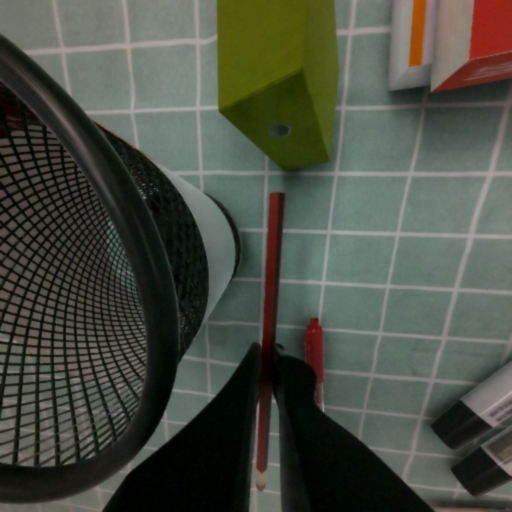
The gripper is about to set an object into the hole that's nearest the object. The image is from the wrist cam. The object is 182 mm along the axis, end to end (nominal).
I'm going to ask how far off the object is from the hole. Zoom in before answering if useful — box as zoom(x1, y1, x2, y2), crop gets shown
zoom(120, 60, 330, 270)
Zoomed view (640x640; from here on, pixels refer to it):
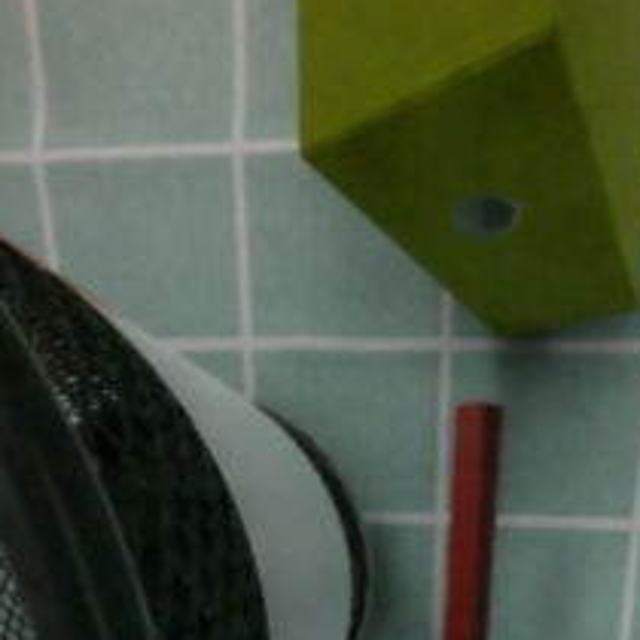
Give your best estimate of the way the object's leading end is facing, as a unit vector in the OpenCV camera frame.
[0.04, -0.98, -0.17]
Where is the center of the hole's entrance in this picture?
[486, 217]
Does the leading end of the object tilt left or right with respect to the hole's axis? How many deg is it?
0°
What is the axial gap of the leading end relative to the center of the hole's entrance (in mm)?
25 mm
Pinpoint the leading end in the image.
[478, 408]
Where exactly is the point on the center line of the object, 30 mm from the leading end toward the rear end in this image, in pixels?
[467, 605]
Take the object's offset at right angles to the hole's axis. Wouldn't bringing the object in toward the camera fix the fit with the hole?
Yes
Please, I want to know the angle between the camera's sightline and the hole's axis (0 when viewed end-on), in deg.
61°
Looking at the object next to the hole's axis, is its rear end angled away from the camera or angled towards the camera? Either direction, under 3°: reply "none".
none
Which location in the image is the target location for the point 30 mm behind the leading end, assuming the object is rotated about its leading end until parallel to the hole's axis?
[468, 605]
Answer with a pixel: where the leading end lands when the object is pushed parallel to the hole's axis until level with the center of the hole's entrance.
[487, 224]
